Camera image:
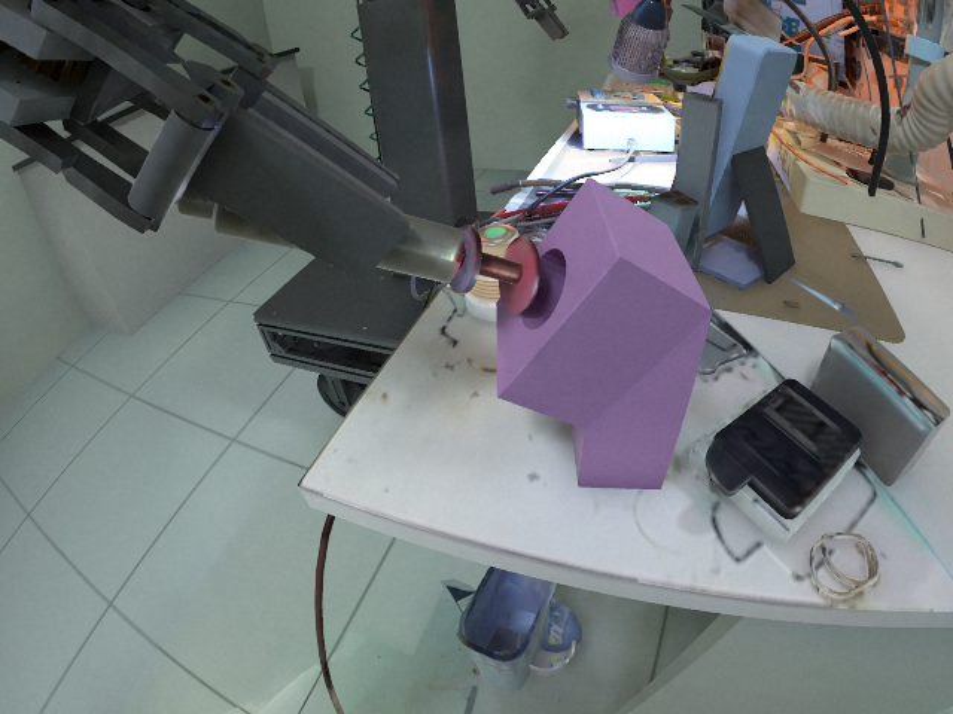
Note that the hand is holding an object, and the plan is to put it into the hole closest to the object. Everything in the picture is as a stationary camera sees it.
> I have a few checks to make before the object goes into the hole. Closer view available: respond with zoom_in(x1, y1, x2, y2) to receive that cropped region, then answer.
zoom_in(370, 160, 610, 400)
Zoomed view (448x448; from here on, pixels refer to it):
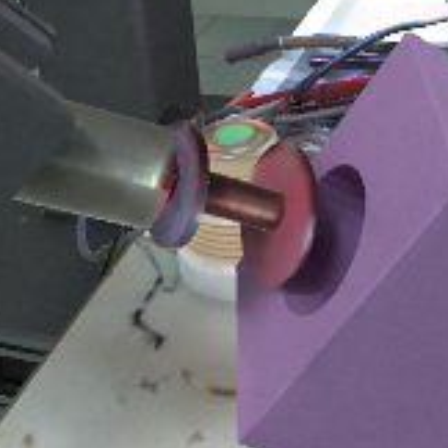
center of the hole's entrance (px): (321,238)
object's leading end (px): (285,213)
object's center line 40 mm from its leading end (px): (97,163)
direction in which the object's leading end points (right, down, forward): [0.89, 0.16, 0.42]
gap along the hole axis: 2.9 mm
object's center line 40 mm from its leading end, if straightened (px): (102,131)
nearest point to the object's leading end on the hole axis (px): (308,231)
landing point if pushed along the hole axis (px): (297,219)
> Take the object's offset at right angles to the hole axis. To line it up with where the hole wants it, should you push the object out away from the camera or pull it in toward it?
Pull in
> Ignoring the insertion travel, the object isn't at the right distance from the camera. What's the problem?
It's too far from the camera.
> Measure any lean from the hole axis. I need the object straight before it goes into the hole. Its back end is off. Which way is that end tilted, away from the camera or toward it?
Toward the camera.
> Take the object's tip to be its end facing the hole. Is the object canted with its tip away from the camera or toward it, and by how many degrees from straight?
Tip away from the camera, 8°
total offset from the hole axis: 15.6 mm
